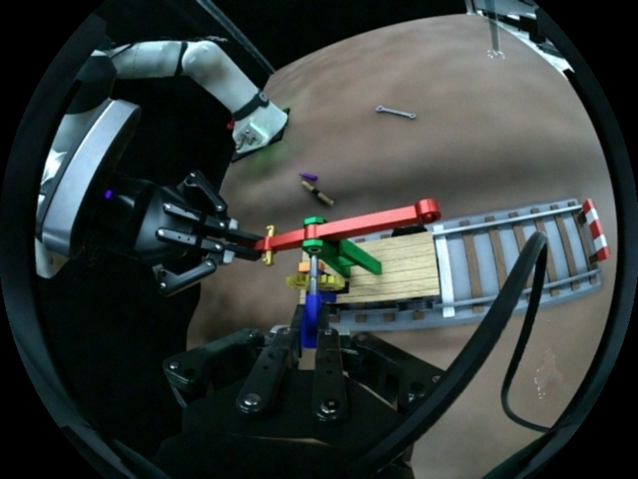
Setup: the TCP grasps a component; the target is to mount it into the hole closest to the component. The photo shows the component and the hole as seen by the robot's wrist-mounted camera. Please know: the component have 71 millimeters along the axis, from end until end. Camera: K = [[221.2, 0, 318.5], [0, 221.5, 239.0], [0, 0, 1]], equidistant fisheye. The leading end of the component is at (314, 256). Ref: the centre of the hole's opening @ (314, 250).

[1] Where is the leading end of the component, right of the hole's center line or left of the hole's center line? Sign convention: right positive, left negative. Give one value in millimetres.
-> 0.2
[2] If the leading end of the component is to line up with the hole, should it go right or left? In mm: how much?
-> 0.2 mm left
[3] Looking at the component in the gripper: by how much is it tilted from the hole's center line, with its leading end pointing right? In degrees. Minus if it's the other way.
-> -1
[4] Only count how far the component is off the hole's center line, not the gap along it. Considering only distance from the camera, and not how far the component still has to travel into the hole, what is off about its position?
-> It is too close to the camera
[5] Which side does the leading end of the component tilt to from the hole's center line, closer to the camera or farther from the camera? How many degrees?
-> 2° closer
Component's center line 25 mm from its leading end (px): (313, 287)
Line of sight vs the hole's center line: 70°
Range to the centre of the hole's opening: 18.7 cm
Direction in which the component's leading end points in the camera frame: [0.02, -0.94, 0.35]
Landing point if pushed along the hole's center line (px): (315, 246)
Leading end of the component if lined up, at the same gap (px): (314, 259)
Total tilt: 2°
